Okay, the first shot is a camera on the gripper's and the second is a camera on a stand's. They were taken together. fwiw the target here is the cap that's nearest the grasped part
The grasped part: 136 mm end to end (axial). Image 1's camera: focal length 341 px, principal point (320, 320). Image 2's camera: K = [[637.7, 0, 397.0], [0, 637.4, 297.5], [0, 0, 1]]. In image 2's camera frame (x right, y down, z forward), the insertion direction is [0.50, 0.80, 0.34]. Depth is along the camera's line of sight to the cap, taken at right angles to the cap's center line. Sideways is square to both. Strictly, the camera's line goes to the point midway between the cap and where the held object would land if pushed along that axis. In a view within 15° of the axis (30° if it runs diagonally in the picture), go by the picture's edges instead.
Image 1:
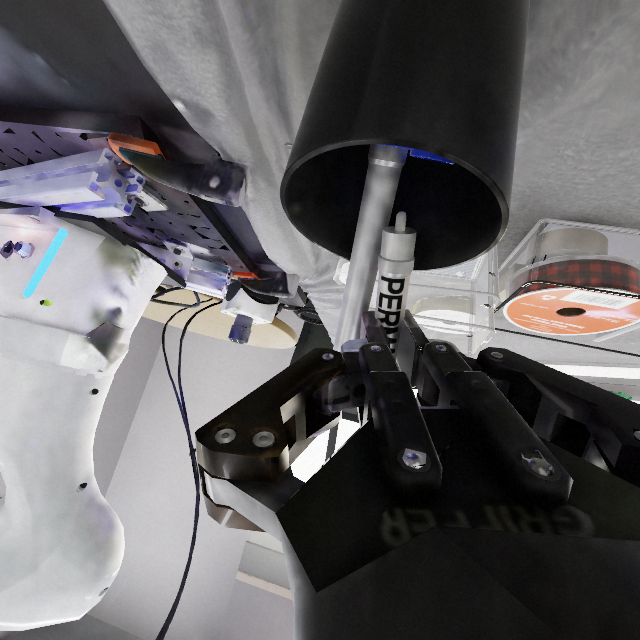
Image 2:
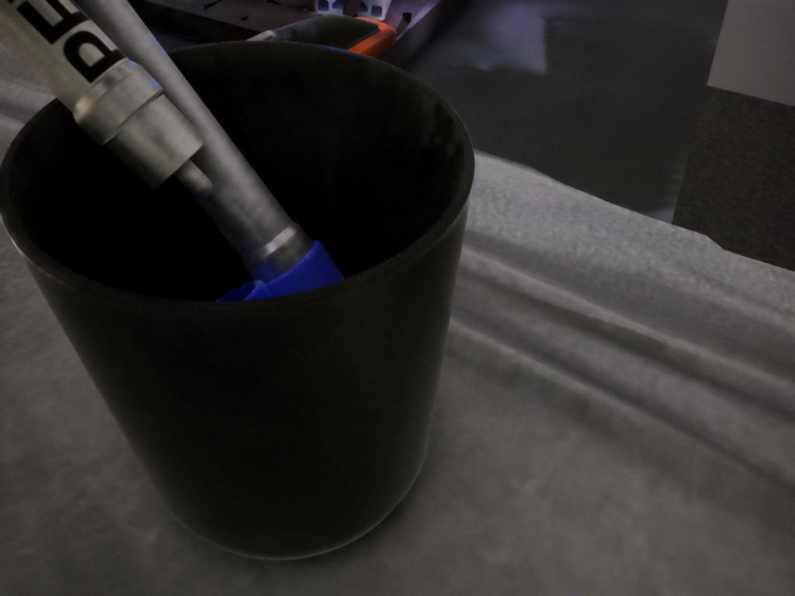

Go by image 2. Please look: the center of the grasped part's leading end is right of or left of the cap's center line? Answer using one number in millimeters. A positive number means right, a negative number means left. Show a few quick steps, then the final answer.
Leading end at (209, 194), cap at (225, 304)
Gap along the axis ≈ 20.3 mm
Pushed straight in, it lands at (269, 280)
Its miss has a component of 50.3 px right
Scale that way ≈ 4.97 px/mm
Offset = 50.3 / 4.97 = 10.1 mm
So: +10.1
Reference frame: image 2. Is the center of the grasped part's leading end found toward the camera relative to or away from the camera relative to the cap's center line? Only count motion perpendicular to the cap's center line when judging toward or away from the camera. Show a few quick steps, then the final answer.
Image 2: leading end at (209, 194), cap at (225, 304)
Image 1: leading end at (402, 211), cap at (431, 159)
Let g be the gap along the axis, d the offset away from image 2's camera, and s the offset to the right in image 2
s ≈ 10.1 mm
In image 2 it looks 18.8 mm out along the axis: 0.98 g + 0.2 d - 0.01 s = 18.8
In image 1 it looks -5.3 mm across the axis (right is positive): -0.57 d - 0.82 s = -5.3
Solving: g = 20.4 mm, d = -5.2 mm
So: toward
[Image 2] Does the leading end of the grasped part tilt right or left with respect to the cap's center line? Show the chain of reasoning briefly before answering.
Leading end at (209, 194)
30 mm back along its center line: (81, 66)
If it were straight, that would be at (107, 49)
The difference has a component of 31.0 px left
At about 5.83 px/mm, that's 31.0 / 5.83 = 5.3 mm
Its rear end leans asin(5.3 / 30) = 10° that way, so its leading end points right
So: right
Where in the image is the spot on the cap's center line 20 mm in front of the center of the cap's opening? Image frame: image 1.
(416, 210)
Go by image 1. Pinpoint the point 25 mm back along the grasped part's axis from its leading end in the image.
(394, 270)
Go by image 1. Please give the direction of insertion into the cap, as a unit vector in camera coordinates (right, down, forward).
[0.18, -0.88, -0.44]
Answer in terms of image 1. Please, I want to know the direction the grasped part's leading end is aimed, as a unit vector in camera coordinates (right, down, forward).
[0.01, -0.88, -0.48]
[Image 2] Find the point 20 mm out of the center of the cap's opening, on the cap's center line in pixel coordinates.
(164, 223)
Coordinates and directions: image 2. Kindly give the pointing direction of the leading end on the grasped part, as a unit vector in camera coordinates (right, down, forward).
[0.62, 0.68, 0.38]
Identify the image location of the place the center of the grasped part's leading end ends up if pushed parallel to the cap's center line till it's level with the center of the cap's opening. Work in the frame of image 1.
(417, 156)
